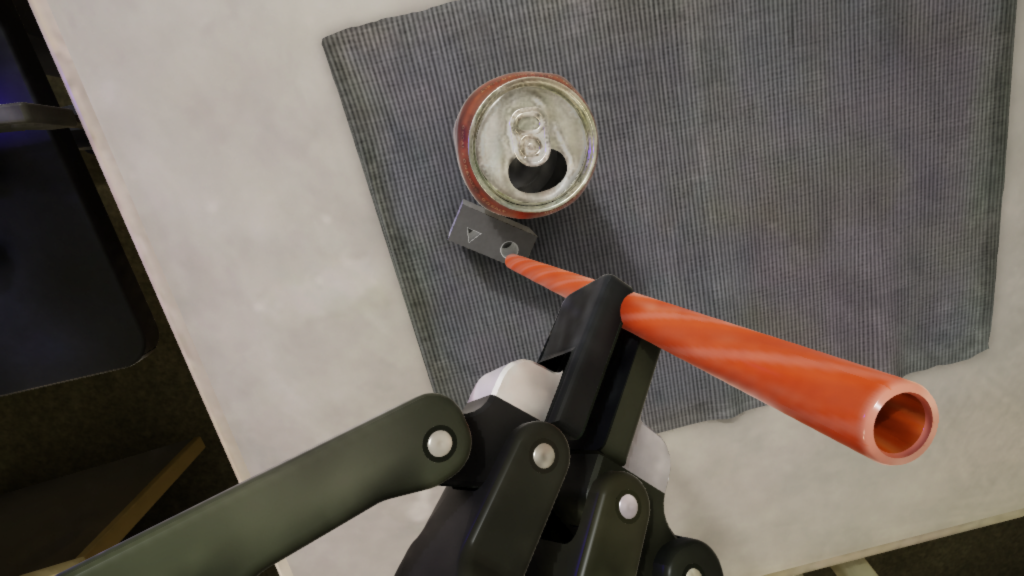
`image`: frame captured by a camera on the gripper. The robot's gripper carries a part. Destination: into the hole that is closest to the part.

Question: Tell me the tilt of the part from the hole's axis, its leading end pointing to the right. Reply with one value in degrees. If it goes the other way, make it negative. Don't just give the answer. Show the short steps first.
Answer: Leading end at (512, 261)
50 mm back along its center line: (530, 268)
If it were straight, that would be at (522, 283)
The difference has a component of 7.9 px to the right
At about 2.16 px/mm, that's 7.9 / 2.16 = 3.7 mm
Its tail end leans asin(3.7 / 50) = 4° that way, so its leading end points to the left
Final answer: -4

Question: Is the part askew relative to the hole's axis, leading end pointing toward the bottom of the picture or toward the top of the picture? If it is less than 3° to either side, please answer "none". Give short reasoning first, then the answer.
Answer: Leading end at (512, 261)
50 mm back along its center line: (530, 268)
If it were straight, that would be at (522, 283)
The difference has a component of 14.2 px toward the top of the picture
At about 2.12 px/mm, that's 14.2 / 2.12 = 6.7 mm
Its tail end leans asin(6.7 / 50) = 8° that way, so its leading end points toward the bottom of the picture
Final answer: down

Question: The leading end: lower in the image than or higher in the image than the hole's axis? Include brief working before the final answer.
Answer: Leading end at (512, 261), hole at (509, 250)
Gap along the axis ≈ 25.2 mm
Pushed straight in, it lands at (508, 252)
Its miss has a component of 2.7 px toward the bottom of the picture
Scale that way ≈ 1.61 px/mm
Offset = 2.7 / 1.61 = 1.7 mm
Final answer: lower

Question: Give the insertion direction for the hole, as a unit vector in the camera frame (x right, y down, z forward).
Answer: [-0.09, -0.26, 0.96]

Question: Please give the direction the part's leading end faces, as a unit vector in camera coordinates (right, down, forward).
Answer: [-0.16, -0.12, 0.98]
